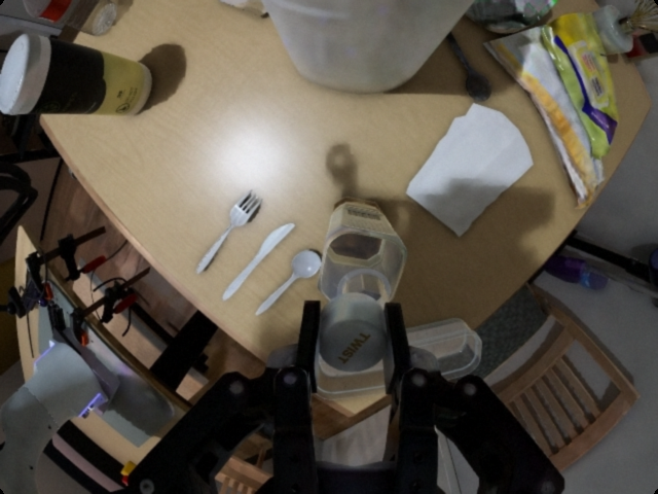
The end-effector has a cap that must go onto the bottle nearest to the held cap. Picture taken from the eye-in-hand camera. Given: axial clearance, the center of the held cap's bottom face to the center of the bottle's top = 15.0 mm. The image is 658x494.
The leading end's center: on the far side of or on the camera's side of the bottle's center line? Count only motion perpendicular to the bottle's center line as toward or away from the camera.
camera's side
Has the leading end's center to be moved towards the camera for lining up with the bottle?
no
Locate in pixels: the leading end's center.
[352, 321]
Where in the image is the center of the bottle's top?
[365, 309]
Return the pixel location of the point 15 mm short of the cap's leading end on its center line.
[352, 339]
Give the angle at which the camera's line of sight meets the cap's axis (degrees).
33
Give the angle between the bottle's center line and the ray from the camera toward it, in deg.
31
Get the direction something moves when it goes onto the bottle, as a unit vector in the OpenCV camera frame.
[0.06, -0.31, 0.95]
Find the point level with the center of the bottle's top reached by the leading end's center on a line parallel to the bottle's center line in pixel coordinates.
[351, 305]
